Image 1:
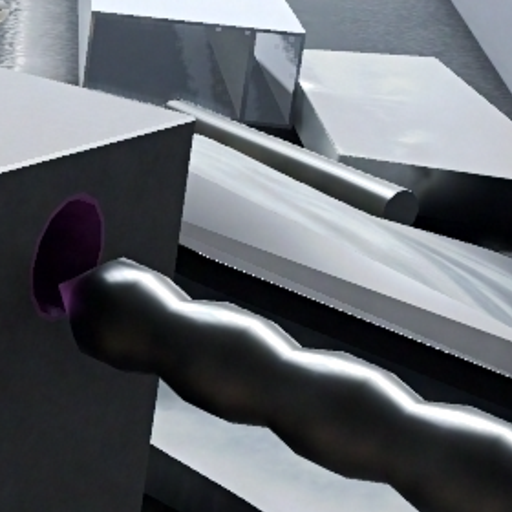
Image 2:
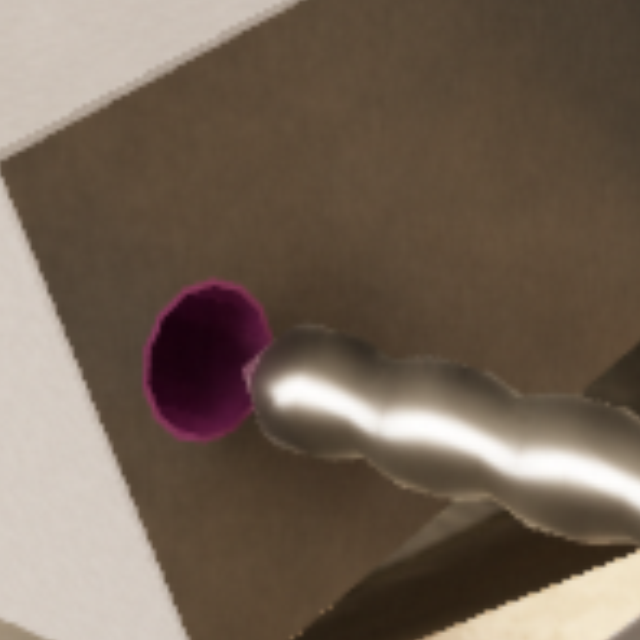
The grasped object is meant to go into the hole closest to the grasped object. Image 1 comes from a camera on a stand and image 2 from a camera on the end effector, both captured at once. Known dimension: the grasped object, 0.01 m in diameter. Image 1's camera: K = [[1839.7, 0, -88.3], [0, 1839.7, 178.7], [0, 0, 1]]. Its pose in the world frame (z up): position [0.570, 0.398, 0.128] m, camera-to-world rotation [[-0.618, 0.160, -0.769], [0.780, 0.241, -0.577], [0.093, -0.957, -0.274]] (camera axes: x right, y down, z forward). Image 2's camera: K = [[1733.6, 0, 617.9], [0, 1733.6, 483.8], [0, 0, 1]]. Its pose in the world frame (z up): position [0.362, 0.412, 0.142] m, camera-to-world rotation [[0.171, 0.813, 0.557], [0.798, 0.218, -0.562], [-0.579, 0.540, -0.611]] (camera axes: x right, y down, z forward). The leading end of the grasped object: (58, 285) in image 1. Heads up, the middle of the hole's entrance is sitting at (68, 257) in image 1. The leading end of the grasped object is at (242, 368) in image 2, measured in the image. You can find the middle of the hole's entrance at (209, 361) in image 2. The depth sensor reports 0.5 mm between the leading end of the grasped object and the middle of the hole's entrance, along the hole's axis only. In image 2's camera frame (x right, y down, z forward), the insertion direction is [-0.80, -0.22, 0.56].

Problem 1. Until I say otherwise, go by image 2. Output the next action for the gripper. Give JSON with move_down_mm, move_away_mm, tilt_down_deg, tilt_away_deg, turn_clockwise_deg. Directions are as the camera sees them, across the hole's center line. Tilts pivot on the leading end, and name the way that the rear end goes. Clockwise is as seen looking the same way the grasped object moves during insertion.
{"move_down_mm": 0.1, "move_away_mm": -3.0, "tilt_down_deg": -1, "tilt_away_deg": -6, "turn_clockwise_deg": 0}
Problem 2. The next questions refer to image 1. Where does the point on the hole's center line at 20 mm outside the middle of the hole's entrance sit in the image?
(250, 315)
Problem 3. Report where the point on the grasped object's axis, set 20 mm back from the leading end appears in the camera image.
(229, 362)
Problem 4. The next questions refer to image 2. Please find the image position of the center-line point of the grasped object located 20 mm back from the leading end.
(442, 428)
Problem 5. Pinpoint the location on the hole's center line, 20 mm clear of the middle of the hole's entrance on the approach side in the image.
(396, 411)
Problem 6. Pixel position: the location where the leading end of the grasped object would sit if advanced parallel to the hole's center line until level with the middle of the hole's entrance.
(238, 367)
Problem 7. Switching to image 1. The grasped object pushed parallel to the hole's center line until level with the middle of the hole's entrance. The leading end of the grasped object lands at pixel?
(54, 283)
